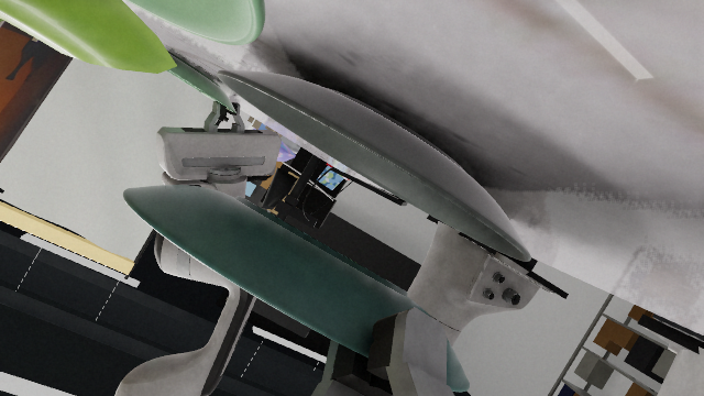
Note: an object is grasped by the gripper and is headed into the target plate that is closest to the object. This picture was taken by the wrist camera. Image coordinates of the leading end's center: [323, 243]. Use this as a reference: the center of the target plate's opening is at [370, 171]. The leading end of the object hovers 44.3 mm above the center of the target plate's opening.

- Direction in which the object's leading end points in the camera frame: [0.49, -0.86, 0.12]
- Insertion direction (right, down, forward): [0.51, -0.86, -0.01]
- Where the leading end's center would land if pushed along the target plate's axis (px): [368, 168]
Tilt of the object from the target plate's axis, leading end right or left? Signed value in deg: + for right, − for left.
-1
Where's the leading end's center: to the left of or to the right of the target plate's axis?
Left
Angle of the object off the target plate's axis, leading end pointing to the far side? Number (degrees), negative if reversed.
8
